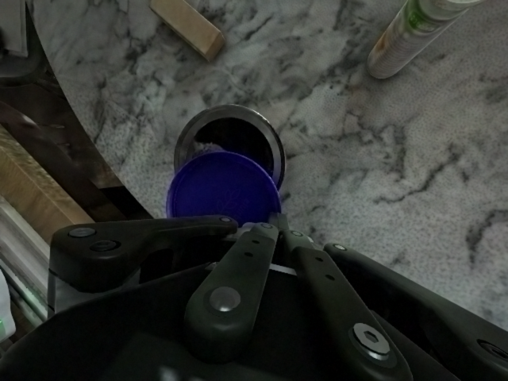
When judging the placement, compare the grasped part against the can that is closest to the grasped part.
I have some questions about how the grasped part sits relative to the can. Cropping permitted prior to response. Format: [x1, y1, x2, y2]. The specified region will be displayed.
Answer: [110, 80, 410, 380]
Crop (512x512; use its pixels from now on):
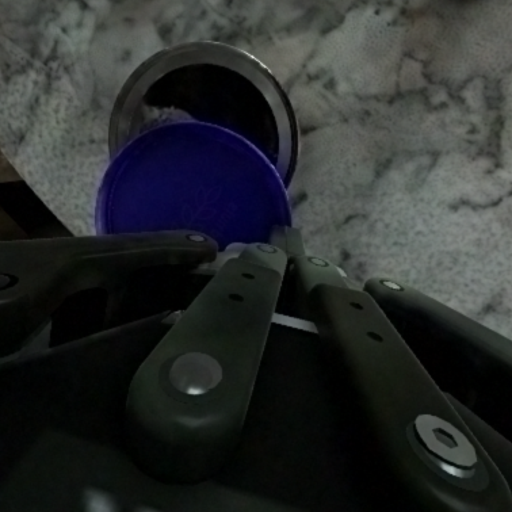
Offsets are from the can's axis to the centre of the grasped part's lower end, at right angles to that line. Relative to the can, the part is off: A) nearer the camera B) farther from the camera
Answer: B
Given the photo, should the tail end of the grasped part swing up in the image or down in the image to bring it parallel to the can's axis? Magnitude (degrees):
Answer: 2 degrees down
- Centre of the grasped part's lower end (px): (194, 222)
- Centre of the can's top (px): (197, 144)
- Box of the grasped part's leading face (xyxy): [107, 124, 291, 315]
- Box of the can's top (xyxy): [107, 41, 298, 241]
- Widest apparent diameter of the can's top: 201 px
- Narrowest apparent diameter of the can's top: 189 px
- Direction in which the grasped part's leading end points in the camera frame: [0.20, -0.11, 0.97]
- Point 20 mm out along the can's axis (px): (180, 145)
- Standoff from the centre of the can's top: 1.7 mm
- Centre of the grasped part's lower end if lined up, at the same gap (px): (196, 144)
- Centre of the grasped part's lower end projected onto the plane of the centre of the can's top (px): (195, 221)
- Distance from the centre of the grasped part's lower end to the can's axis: 34.0 mm
